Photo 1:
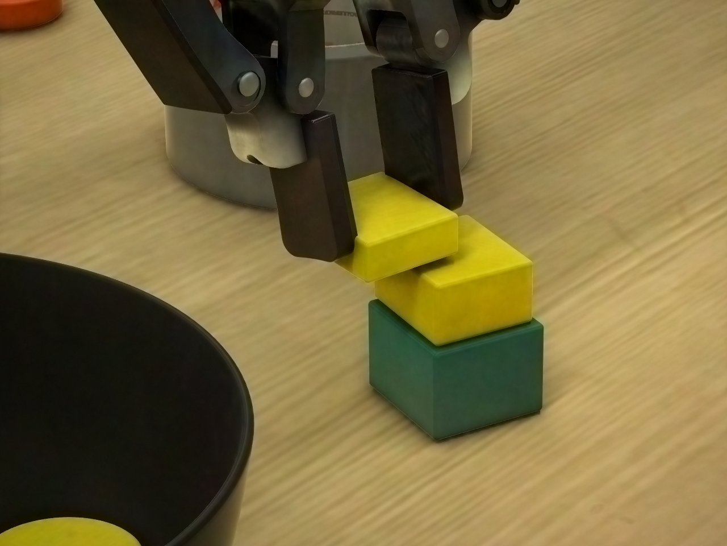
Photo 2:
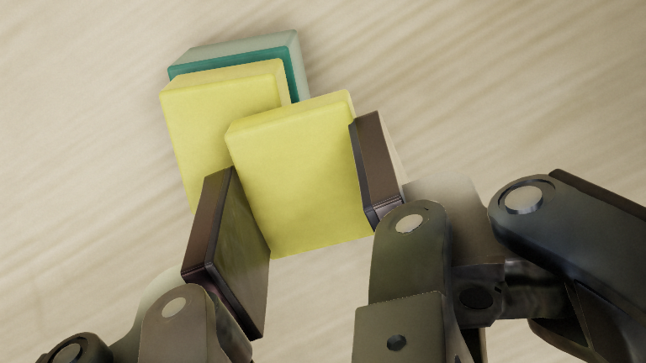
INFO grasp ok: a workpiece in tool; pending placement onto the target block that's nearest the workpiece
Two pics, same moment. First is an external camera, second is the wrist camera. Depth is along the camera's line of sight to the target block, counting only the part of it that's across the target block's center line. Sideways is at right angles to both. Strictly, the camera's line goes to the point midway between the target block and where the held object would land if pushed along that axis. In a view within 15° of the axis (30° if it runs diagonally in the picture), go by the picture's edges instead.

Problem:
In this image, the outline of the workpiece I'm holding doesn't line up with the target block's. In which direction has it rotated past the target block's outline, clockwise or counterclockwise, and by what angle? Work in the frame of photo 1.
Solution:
Counterclockwise, 7°.
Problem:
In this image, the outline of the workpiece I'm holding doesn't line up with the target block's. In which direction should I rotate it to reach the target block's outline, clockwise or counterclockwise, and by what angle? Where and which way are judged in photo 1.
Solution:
Clockwise, 7°.
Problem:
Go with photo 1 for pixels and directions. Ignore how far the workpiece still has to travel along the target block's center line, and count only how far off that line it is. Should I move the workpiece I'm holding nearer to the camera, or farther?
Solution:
I should move it farther.
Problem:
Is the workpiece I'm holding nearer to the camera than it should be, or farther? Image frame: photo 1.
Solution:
It's nearer than it should be.
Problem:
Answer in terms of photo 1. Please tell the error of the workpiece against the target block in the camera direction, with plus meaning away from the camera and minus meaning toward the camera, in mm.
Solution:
-2.9 mm
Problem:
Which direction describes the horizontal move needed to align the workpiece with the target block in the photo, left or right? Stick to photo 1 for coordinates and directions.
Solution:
Right
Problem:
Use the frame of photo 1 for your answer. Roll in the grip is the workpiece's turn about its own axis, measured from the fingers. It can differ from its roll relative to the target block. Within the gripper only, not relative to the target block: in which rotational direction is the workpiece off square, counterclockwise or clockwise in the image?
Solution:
Clockwise
